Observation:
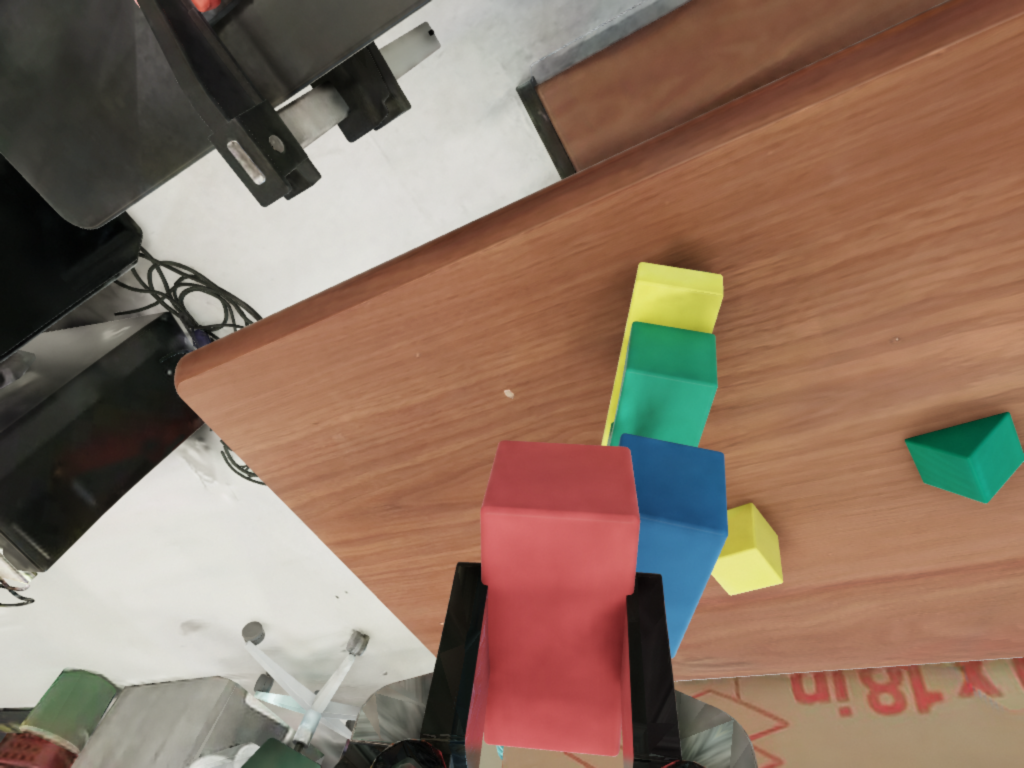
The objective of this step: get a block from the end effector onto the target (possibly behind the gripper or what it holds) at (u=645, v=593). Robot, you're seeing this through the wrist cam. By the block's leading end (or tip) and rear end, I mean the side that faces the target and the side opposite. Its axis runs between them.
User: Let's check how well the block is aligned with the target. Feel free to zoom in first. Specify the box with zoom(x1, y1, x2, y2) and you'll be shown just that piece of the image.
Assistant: zoom(320, 110, 950, 740)
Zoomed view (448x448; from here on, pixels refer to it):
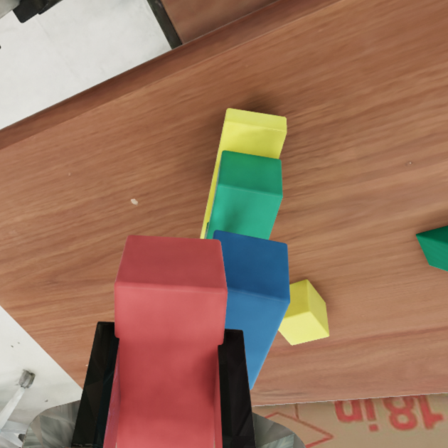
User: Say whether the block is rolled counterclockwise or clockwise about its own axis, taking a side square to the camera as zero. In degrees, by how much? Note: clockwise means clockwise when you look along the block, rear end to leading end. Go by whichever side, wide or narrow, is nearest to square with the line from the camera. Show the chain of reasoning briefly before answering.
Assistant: Across its leading end, its midline runs from (127,312) to (214,318)
Square to the camera, that would run from (127,311) to (214,319)
So it's rolled about 1° counterclockwise
So: Counterclockwise, 1°
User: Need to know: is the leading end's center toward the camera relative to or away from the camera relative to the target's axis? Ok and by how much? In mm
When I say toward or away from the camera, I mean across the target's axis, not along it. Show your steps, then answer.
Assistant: Leading end at (170,315), target at (231,343)
Gap along the axis ≈ 11.6 mm
Pushed straight on, it lands at (175,289)
Its miss has a component of 44.4 px toward the camera
Scale that way ≈ 1.68 px/mm
Offset = 44.4 / 1.68 = 26.4 mm
So: Toward, 26.4 mm
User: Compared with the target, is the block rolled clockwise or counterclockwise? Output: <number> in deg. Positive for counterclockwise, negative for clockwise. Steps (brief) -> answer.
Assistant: Across its leading end, its midline runs from (127,312) to (214,318)
Matched to the target, that would run from (127,308) to (214,322)
So it's rolled about 6° counterclockwise
So: +6
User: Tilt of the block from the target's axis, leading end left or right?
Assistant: Left
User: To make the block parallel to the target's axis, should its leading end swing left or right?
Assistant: Right
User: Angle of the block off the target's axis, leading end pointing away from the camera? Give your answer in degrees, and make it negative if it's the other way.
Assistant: +17
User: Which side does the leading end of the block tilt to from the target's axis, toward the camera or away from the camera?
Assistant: Away
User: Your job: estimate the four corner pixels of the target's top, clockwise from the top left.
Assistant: (206,284), (292,302), (252,392), (183,376)
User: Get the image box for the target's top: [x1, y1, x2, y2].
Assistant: [183, 284, 292, 392]
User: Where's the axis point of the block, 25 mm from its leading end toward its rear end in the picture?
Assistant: (167,368)
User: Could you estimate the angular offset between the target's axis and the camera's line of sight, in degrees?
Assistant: 55°
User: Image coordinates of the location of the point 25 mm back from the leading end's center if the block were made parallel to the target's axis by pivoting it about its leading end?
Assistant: (157,384)
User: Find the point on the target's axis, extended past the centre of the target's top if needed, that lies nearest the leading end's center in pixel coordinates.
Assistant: (229,370)
